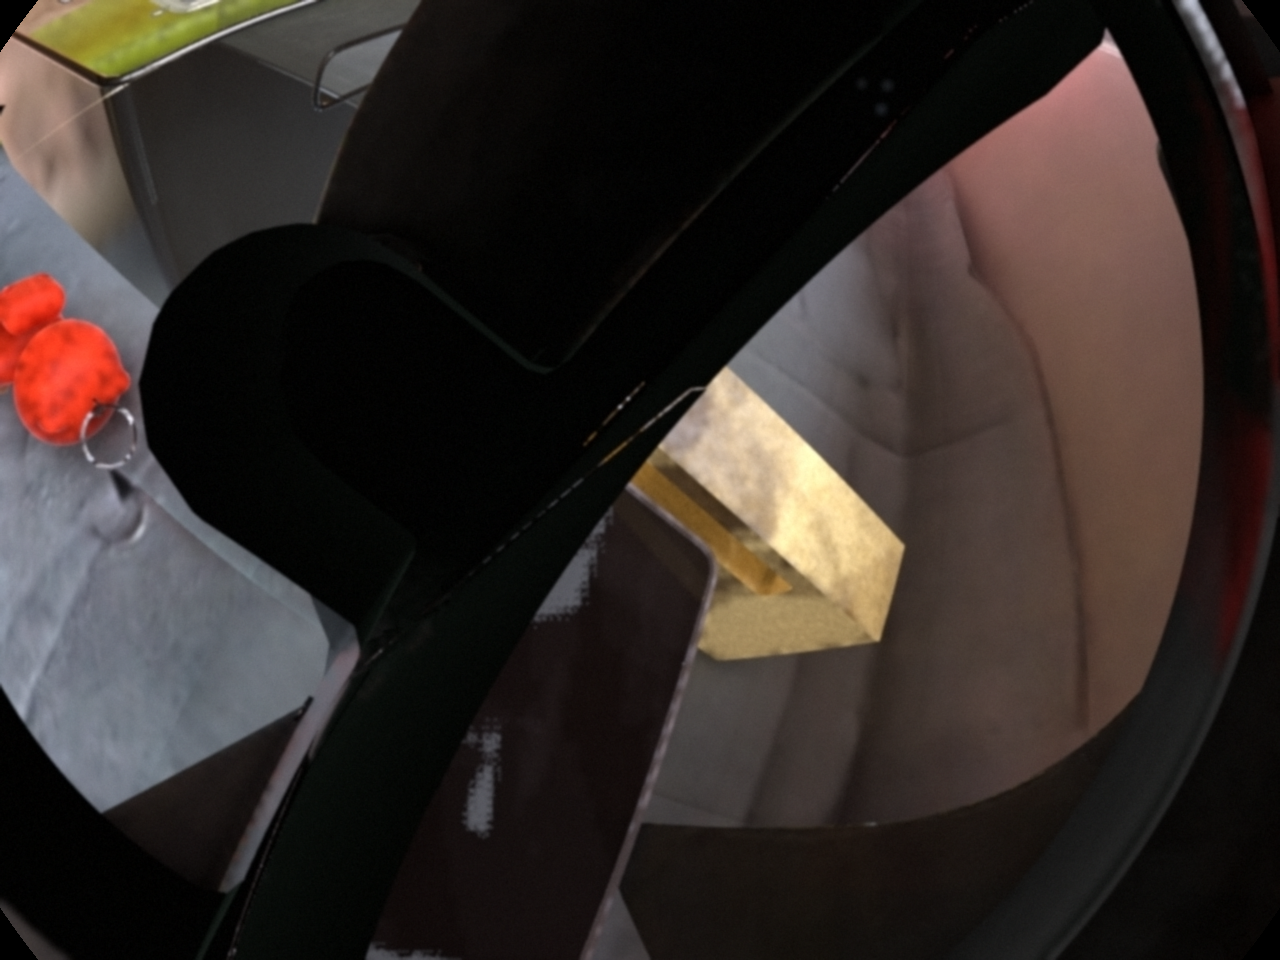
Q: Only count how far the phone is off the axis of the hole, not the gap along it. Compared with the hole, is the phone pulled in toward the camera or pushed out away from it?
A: Pulled in

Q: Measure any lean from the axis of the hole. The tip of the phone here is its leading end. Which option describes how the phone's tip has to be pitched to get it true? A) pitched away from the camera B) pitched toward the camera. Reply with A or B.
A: B

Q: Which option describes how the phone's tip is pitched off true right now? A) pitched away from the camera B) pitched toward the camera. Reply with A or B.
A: A

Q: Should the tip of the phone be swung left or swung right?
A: It should be swung right.

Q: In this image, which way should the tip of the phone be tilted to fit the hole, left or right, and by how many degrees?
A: Right, 9 degrees

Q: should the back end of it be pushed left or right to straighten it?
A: left

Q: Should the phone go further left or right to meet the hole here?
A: right

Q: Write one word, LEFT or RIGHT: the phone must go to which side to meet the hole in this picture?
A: RIGHT

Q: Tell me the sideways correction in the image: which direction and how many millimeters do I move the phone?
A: Right, 17.7 mm

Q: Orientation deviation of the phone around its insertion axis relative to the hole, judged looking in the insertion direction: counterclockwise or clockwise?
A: clockwise

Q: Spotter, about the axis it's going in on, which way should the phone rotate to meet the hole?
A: Counterclockwise
